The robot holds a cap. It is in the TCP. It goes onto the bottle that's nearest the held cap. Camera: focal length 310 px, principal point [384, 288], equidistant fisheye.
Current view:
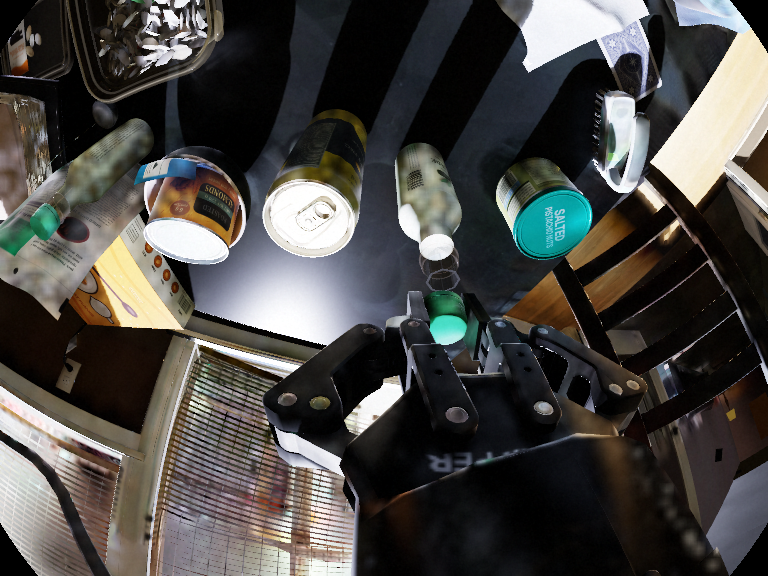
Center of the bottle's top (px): [442, 280]
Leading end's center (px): [440, 307]
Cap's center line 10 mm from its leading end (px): [443, 320]
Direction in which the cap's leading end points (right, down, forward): [0.02, -0.64, 0.77]
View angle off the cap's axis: 44 degrees
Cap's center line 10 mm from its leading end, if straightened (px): [443, 321]
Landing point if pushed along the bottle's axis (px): [436, 282]
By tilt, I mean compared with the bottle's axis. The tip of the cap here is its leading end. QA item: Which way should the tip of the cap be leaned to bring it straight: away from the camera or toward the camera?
The tip should be leaned 8° toward the camera.
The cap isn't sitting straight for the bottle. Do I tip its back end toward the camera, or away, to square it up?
Away
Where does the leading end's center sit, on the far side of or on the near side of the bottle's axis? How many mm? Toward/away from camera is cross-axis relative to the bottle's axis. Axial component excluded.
0 mm
